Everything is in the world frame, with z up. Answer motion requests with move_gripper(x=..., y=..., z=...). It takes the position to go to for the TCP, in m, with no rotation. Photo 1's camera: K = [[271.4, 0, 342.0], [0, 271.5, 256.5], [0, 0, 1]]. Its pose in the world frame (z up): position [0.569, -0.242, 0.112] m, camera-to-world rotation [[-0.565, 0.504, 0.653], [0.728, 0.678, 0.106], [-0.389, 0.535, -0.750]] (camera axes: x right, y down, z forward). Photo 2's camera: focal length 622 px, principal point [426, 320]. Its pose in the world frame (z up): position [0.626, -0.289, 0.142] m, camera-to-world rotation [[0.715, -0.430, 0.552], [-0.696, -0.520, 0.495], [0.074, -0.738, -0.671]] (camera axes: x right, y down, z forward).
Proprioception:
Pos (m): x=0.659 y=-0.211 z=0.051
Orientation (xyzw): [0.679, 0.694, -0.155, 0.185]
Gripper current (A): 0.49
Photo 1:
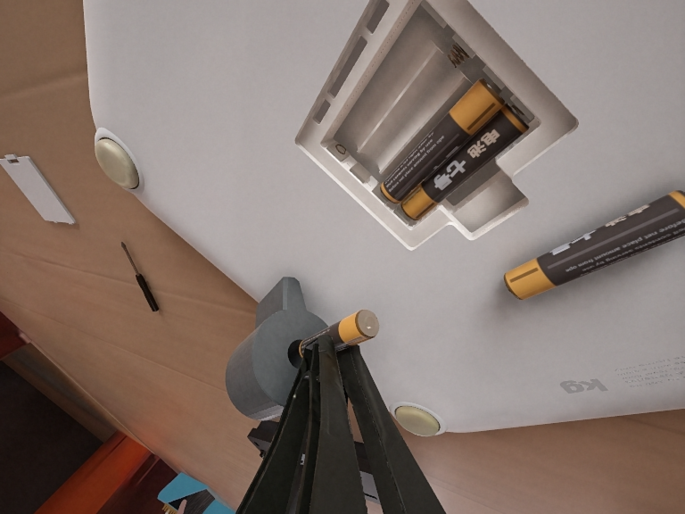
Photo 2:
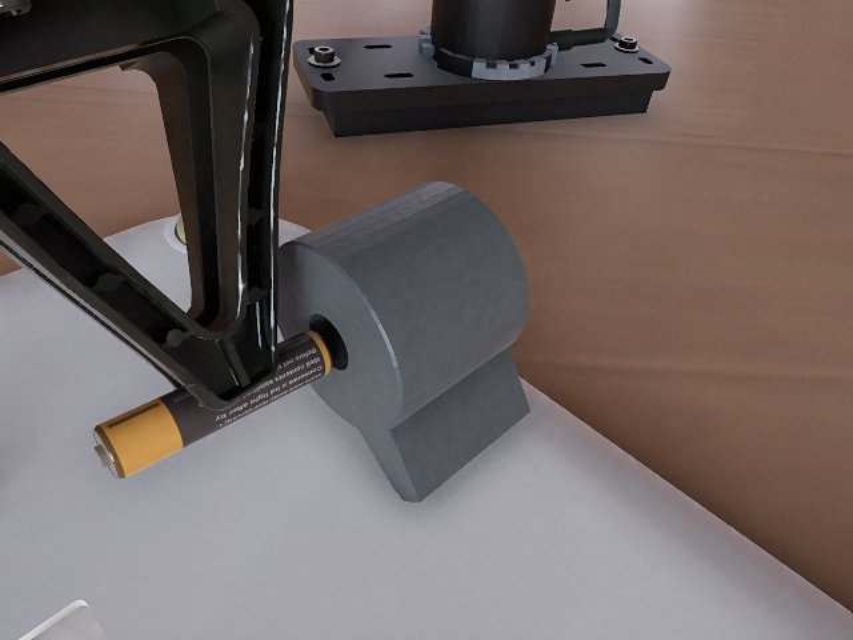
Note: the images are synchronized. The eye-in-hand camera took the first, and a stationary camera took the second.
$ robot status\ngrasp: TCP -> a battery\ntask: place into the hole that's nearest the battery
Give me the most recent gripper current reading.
0.49 A
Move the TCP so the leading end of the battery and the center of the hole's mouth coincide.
move_gripper(x=0.660, y=-0.213, z=0.054)
